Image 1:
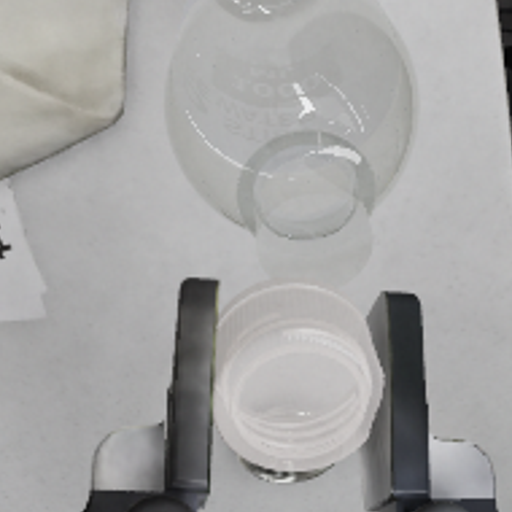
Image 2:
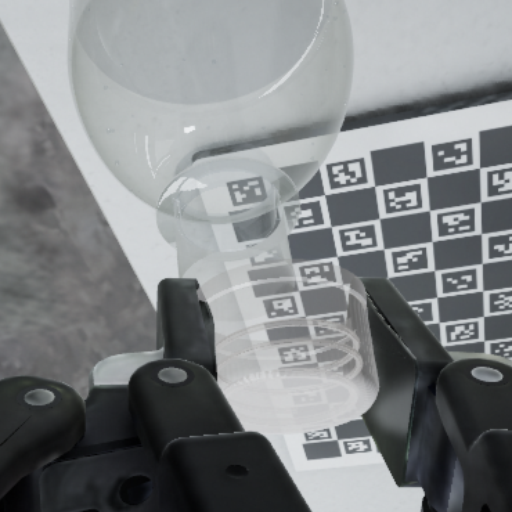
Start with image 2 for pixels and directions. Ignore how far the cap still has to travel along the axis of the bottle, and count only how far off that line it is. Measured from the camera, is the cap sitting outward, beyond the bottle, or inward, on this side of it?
Inward

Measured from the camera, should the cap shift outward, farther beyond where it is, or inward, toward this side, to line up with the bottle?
Outward

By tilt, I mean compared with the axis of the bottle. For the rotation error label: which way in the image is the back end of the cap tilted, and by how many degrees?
Left, 2°

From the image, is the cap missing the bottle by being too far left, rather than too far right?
No

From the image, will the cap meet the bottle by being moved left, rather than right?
Yes

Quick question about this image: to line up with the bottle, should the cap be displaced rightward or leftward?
It should be displaced leftward.

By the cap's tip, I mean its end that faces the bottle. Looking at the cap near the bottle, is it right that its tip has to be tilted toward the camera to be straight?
No

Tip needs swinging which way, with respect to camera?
Away from the camera.
